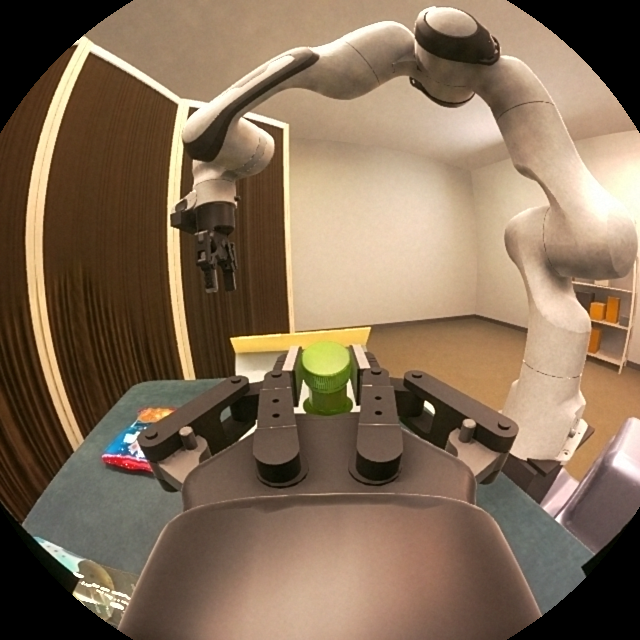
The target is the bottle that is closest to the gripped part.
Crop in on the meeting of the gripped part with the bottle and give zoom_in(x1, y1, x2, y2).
zoom_in(290, 340, 390, 440)
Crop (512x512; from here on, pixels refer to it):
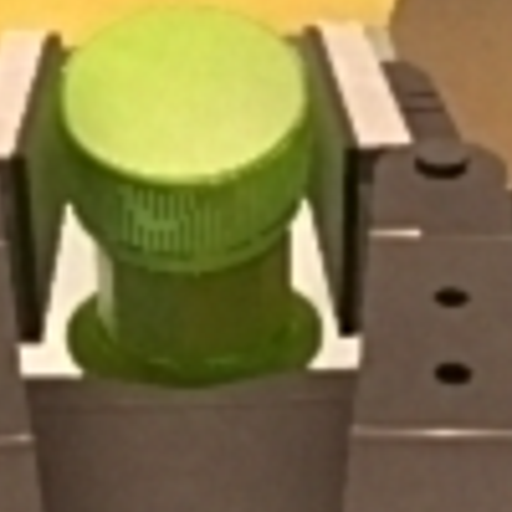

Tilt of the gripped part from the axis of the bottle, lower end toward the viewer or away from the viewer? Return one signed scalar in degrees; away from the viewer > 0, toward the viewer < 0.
26

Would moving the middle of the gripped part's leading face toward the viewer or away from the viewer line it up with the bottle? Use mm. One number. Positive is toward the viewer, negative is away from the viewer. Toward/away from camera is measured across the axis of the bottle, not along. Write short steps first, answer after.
Lower end at (186, 173), bottle at (192, 231)
Gap along the axis ≈ 8.0 mm
Pushed straight on, it lands at (188, 231)
Its miss has a component of 0.3 px away from the viewer
Scale that way ≈ 3.55 px/mm
Offset = 0.3 / 3.55 = 0.1 mm
Answer: 0.1
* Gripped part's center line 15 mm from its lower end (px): (183, 91)
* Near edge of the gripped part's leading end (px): (189, 273)
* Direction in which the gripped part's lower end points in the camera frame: [0.04, 0.78, 0.62]
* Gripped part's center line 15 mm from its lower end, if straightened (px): (183, 59)
